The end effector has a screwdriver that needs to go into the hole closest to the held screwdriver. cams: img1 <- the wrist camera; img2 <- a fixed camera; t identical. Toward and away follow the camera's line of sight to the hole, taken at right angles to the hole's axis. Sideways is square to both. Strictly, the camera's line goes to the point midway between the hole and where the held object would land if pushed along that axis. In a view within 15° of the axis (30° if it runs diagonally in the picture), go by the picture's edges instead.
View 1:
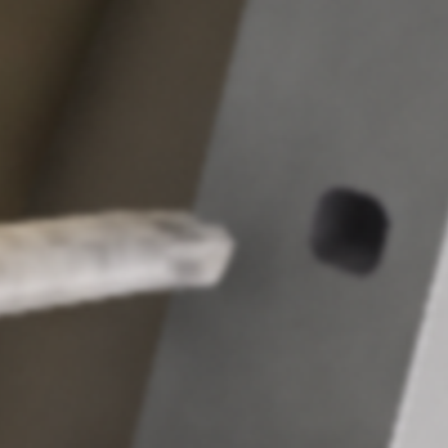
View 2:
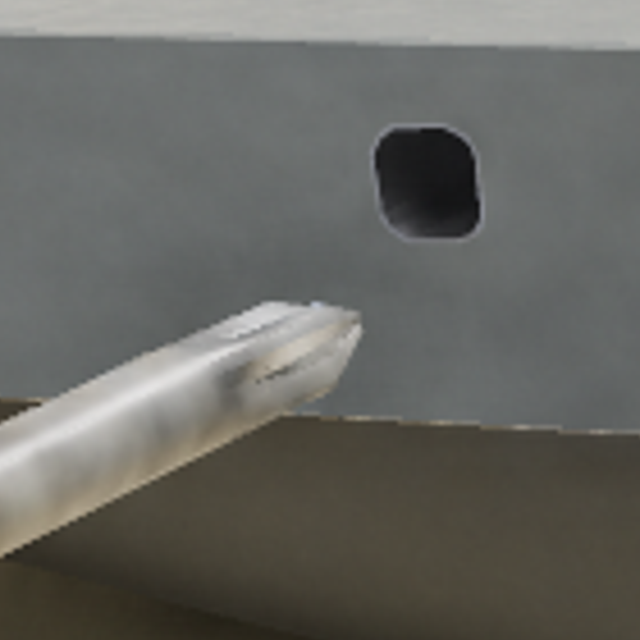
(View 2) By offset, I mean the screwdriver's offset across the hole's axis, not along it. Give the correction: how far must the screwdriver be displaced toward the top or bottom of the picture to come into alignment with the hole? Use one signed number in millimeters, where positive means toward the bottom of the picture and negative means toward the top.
-4.5 mm

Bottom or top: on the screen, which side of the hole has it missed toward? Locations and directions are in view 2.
bottom

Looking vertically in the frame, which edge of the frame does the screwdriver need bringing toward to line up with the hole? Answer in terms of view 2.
The top edge
